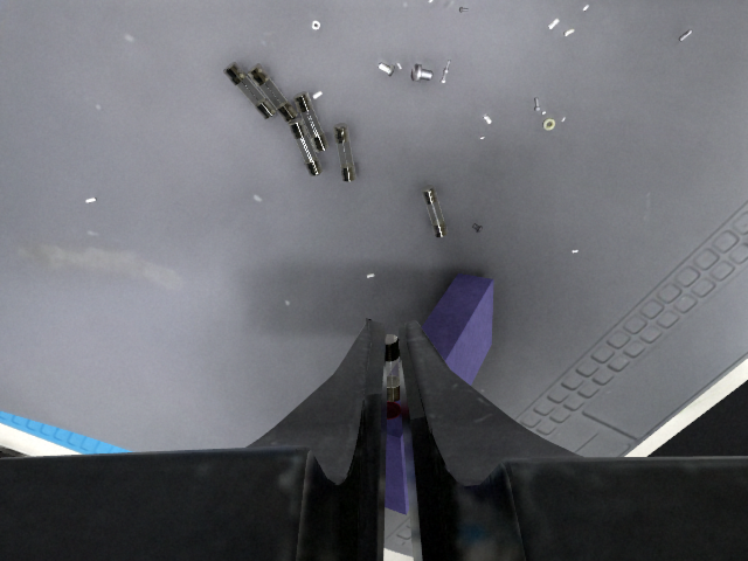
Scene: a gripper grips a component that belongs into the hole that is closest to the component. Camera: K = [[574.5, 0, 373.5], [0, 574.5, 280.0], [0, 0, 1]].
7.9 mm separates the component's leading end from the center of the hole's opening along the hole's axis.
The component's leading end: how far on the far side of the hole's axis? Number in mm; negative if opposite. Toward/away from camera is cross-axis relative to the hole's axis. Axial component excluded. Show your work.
Leading end at (393, 396), hole at (388, 410)
Gap along the axis ≈ 7.9 mm
Pushed straight in, it lands at (394, 417)
Its miss has a component of 7.8 px toward the camera
Scale that way ≈ 2.54 px/mm
Offset = 7.8 / 2.54 = 3.1 mm
Answer: -3.1
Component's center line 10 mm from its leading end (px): (390, 368)
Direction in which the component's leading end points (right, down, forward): [0.08, 0.85, 0.51]
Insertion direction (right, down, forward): [0.08, 0.85, 0.52]
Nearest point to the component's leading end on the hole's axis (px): (386, 389)
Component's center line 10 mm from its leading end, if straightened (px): (390, 368)
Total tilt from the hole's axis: 0 deg
